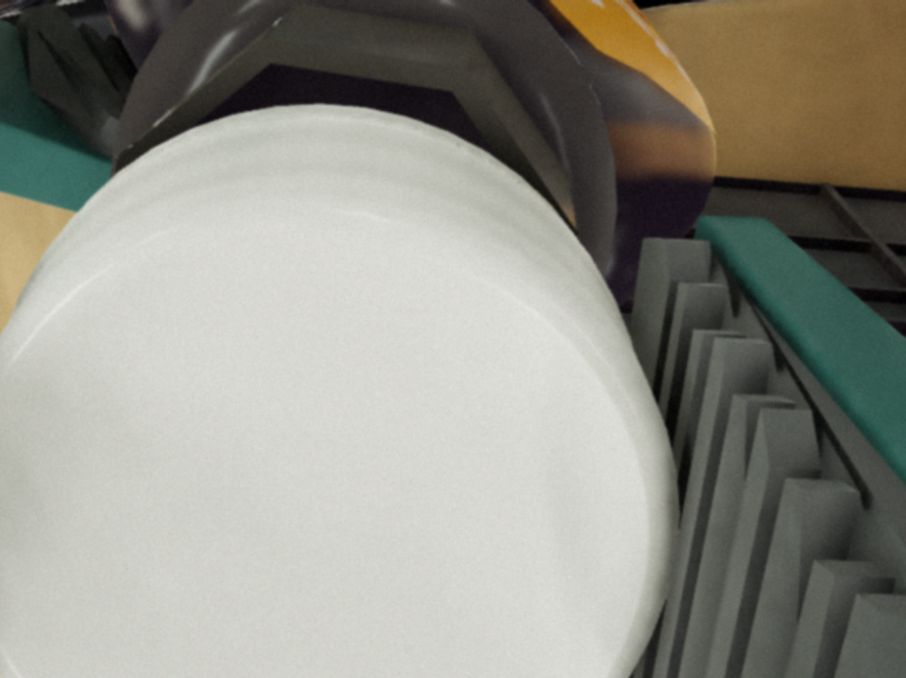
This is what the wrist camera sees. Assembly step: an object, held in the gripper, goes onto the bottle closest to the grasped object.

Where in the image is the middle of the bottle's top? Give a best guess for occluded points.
[335, 287]
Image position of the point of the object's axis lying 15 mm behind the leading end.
[314, 529]
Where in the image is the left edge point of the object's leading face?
[26, 316]
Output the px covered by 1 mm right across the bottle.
15.4
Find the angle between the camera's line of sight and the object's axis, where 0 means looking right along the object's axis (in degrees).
24 deg
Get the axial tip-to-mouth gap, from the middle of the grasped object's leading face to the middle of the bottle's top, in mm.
8 mm
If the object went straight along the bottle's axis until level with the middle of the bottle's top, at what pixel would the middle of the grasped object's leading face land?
[336, 363]
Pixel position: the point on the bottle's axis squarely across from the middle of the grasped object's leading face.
[319, 329]
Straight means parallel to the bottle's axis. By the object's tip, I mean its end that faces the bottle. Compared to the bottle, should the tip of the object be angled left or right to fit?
Right.
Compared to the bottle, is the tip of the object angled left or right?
Left.
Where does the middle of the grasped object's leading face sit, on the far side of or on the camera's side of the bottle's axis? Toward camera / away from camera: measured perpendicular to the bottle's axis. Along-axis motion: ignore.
Far side
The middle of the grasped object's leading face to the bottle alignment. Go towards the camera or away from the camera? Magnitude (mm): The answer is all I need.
Towards, 5 mm
